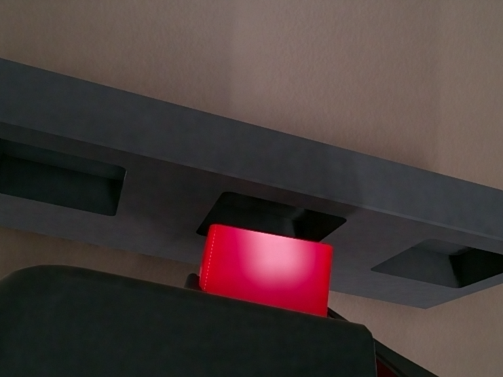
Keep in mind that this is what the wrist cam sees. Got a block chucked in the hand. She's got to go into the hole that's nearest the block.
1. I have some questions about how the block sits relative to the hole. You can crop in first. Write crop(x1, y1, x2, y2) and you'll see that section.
crop(80, 67, 390, 377)
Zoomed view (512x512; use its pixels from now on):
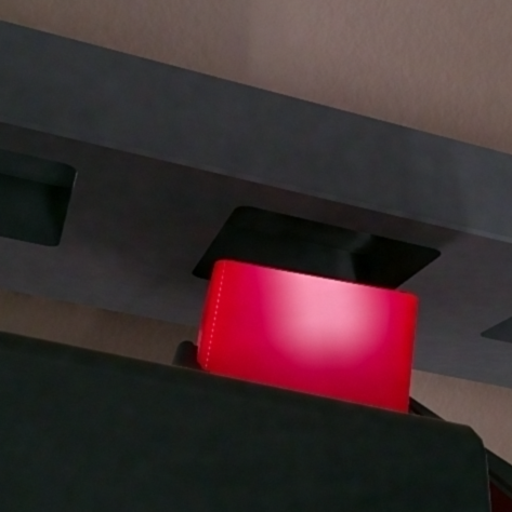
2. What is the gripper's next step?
Swing the block's back end 2° to the right and 3° toward the viewer, pivoting on its leading end. Twist it 9° clockwise, as seen from its back end. Then slide it straight in.
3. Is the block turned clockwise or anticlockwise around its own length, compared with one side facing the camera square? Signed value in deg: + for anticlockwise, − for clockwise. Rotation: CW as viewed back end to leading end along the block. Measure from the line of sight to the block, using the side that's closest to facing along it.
-7
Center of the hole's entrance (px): [308, 264]
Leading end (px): [302, 303]
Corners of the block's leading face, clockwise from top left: [216, 256], [421, 294], [372, 341], [202, 311]
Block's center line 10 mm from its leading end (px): [293, 365]
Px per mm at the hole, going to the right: 6.2
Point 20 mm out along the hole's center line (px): [296, 385]
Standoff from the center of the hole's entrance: 6.8 mm
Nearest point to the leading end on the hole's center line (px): [304, 303]
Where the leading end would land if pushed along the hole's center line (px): [306, 264]
